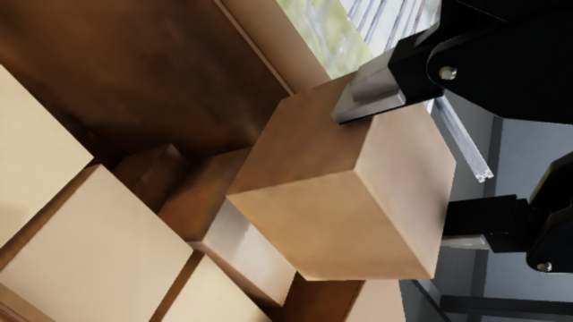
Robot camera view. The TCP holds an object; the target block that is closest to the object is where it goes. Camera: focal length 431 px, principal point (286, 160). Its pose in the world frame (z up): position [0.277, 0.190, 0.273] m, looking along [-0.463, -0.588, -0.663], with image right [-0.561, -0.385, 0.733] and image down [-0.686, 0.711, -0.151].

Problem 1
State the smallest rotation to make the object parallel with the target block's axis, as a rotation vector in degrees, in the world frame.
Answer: [0, 0, 0]

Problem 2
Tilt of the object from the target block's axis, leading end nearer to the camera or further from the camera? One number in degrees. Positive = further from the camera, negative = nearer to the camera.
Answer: 0

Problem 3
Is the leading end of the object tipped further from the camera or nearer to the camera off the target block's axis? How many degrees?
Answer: 0°

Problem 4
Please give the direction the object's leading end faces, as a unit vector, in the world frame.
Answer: [0.00, 0.01, -1.00]

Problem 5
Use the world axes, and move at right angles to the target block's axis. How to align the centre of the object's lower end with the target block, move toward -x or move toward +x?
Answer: +x

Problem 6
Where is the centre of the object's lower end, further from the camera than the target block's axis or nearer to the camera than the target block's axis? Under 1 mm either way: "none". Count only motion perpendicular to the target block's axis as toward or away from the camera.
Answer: further

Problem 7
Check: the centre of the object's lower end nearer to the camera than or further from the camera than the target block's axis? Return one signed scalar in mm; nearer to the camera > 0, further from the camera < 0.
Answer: -14.7

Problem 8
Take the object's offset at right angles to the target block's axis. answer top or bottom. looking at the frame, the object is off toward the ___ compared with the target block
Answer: bottom

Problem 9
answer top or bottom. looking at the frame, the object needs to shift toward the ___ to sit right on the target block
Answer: top

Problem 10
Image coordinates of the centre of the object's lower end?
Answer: (293, 188)

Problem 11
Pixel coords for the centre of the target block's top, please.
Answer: (155, 188)

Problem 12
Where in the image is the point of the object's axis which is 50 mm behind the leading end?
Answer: (395, 173)

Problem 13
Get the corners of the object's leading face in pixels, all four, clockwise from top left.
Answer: (281, 99), (345, 184), (306, 281), (222, 194)

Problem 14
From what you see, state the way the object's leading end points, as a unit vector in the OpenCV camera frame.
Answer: [-0.74, 0.15, 0.66]

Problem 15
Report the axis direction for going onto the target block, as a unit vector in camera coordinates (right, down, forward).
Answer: [-0.73, 0.15, 0.66]

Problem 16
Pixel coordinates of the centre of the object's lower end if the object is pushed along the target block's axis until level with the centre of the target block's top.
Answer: (181, 205)
